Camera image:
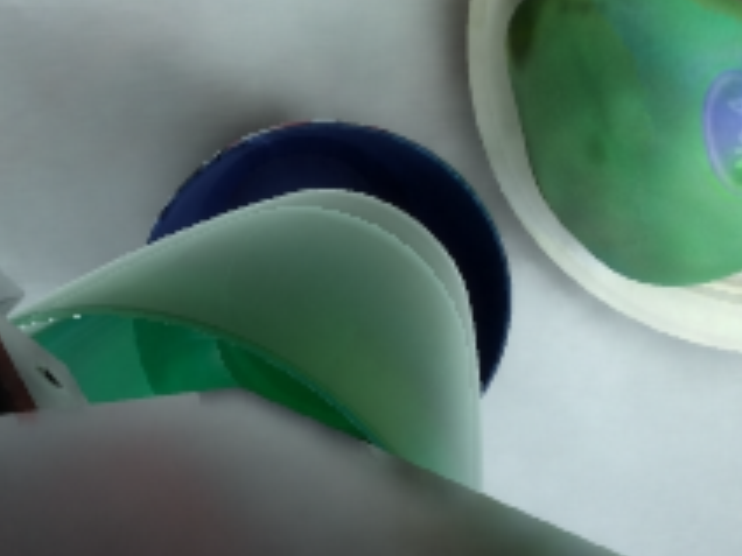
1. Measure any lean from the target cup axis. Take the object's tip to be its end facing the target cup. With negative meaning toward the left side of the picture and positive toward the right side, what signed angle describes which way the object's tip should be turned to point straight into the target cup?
-22°
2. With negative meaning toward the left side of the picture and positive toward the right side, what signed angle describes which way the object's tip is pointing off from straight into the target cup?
+22°
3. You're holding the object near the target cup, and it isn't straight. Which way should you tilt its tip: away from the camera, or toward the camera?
away
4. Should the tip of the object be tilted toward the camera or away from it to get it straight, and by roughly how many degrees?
Away from the camera, 5°
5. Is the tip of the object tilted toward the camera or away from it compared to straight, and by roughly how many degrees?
Toward the camera, 5°
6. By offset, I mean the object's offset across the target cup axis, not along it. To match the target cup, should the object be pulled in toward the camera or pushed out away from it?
Pushed out
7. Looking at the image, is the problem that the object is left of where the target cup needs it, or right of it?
It's right of it.
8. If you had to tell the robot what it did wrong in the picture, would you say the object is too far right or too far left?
I'd say it's too far right.
